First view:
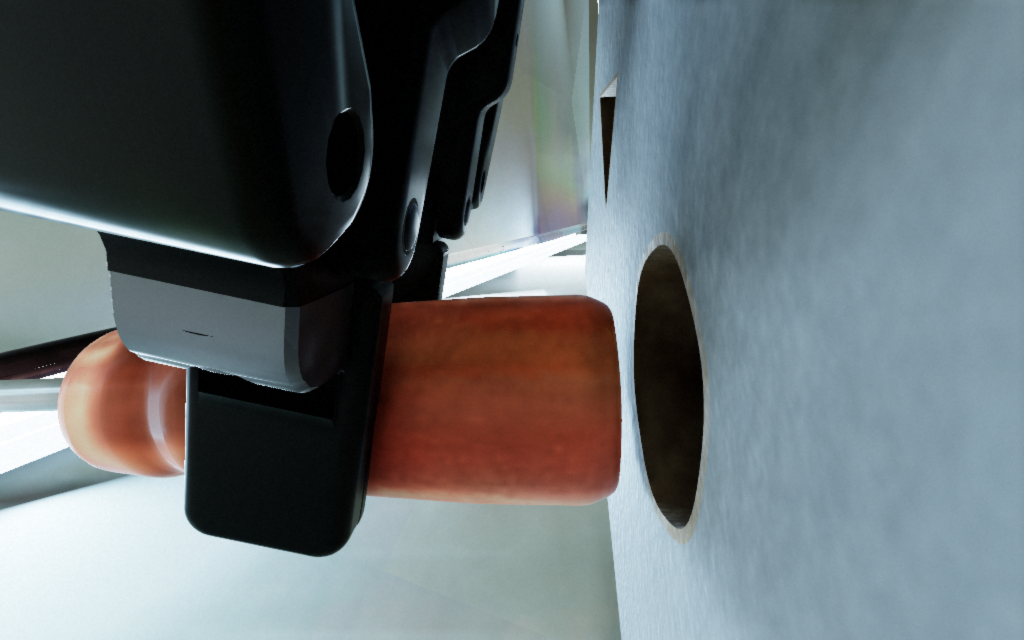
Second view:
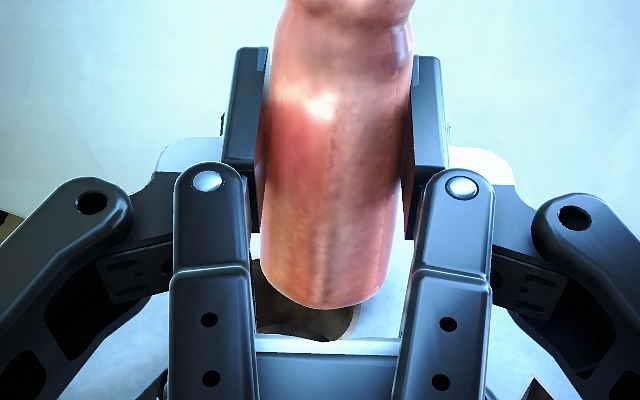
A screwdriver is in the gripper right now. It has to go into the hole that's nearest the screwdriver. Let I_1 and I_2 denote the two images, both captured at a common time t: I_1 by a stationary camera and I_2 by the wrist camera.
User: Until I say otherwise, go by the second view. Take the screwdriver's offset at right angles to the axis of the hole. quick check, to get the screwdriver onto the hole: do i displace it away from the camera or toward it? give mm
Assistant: toward the camera, 6 mm
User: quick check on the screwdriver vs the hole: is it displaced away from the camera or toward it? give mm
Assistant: away from the camera, 6 mm
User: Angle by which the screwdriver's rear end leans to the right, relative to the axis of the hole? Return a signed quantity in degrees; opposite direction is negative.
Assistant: 1
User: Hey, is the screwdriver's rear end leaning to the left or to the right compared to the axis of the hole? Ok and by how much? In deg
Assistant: right, 1°
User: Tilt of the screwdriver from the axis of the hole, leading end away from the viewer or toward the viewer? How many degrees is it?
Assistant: 0°
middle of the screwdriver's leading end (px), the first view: [612, 394]
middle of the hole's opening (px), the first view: [658, 380]
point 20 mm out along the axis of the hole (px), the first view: [510, 382]
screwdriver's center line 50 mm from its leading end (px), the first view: [314, 397]
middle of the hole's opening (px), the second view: [283, 300]
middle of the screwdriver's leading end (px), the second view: [324, 271]
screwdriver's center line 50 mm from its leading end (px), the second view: [340, 95]
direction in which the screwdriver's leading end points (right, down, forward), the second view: [-0.06, 0.82, 0.58]
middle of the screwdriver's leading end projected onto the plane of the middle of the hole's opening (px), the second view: [323, 285]
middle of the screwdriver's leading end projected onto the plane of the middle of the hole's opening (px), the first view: [642, 394]
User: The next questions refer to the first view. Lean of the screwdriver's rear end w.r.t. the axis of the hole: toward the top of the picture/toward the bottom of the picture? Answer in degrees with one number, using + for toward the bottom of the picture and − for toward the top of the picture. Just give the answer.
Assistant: 0
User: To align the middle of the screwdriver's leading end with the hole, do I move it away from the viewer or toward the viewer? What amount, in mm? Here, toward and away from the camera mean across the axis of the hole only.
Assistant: toward, 12 mm
